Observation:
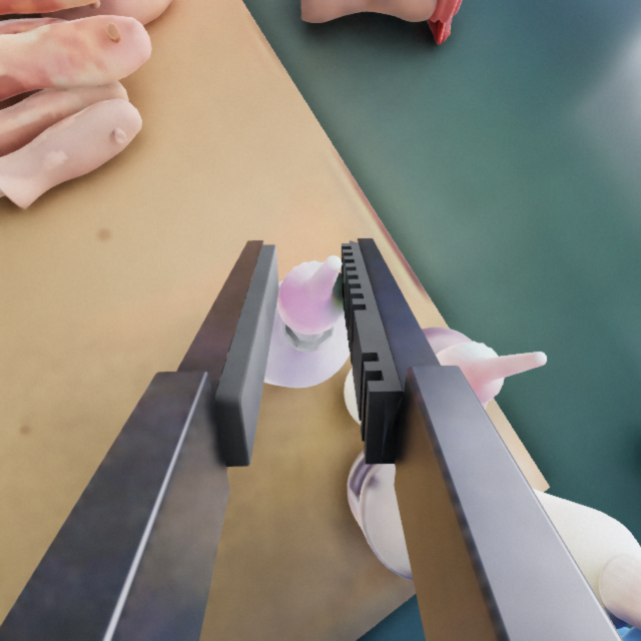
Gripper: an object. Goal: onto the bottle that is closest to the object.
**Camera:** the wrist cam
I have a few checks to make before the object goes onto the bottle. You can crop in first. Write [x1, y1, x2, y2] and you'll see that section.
[240, 220, 380, 360]
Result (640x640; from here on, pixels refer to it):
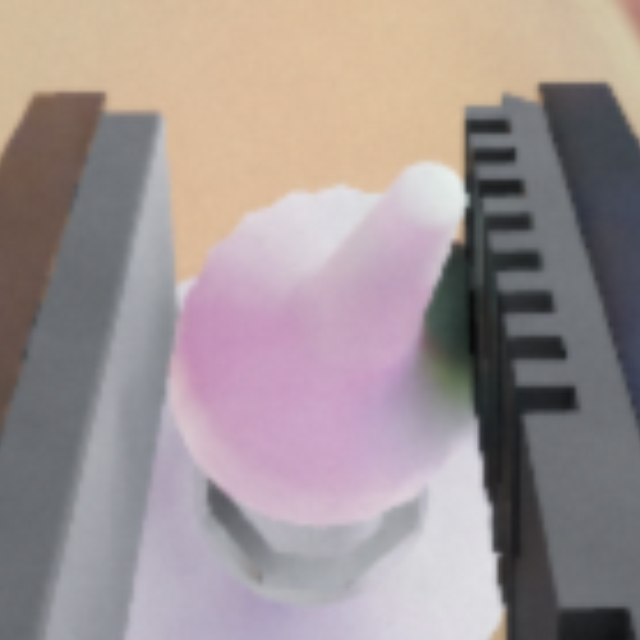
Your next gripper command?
Shift the object 0.49 cm down in the image. Then guide it straight on.
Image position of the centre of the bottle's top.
(315, 474)
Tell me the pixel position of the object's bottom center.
(316, 379)
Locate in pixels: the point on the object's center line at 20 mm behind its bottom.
(365, 290)
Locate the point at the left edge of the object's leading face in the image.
(164, 375)
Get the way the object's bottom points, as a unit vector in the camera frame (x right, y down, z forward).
[-0.14, 0.16, 0.98]
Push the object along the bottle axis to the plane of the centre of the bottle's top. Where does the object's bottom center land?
(313, 387)
